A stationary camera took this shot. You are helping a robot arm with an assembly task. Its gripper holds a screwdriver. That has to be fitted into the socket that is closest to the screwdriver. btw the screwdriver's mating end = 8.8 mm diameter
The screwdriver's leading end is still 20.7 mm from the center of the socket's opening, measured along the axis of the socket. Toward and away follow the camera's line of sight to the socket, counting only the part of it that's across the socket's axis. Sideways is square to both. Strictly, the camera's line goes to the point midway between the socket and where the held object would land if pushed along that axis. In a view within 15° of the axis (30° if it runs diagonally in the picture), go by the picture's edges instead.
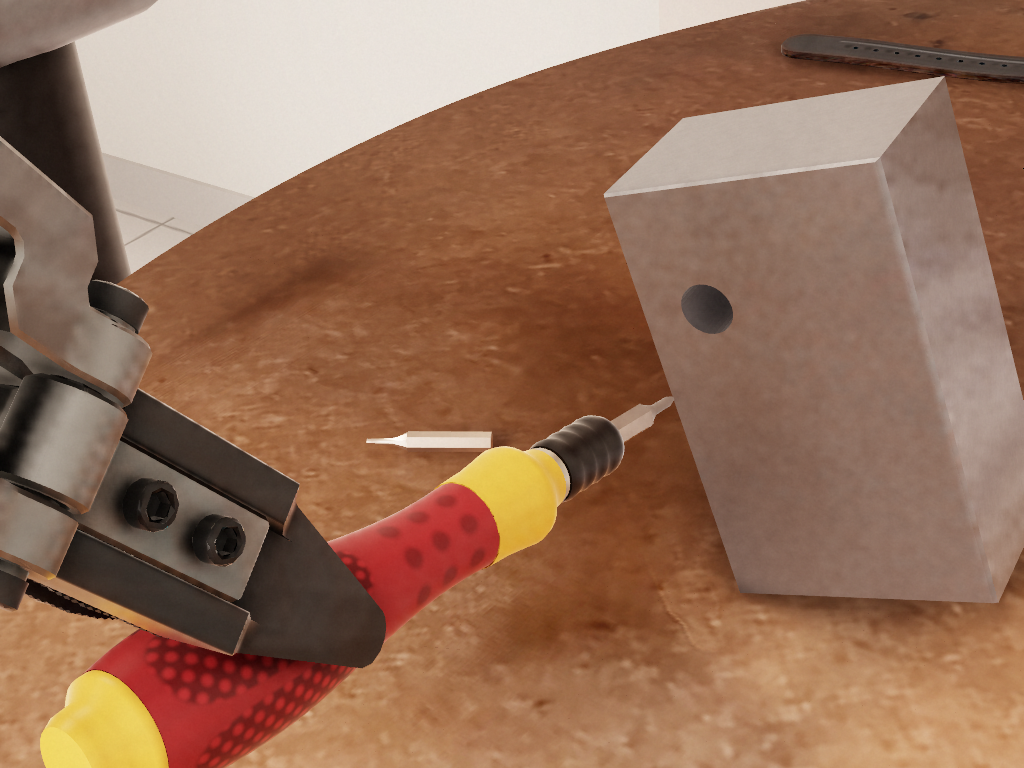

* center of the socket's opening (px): (706, 309)
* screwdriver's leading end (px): (672, 398)
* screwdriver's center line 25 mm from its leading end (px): (585, 451)
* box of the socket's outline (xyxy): [681, 284, 733, 333]
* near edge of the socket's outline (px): (721, 291)
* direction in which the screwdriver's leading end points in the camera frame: [0.62, -0.33, 0.71]
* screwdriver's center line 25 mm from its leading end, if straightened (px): (606, 480)
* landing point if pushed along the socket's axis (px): (721, 337)

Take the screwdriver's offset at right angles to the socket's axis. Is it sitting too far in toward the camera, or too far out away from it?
Too far out away from it

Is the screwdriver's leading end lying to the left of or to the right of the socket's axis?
right

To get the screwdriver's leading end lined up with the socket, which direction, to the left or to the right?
left

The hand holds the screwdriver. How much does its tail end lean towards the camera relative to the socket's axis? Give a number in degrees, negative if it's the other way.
3.2

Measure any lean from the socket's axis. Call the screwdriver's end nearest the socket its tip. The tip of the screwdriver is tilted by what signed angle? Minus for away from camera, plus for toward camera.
-3.2°

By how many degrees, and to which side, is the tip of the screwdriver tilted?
12.6° to the right

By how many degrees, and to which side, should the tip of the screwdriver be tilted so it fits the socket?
12.6° to the left
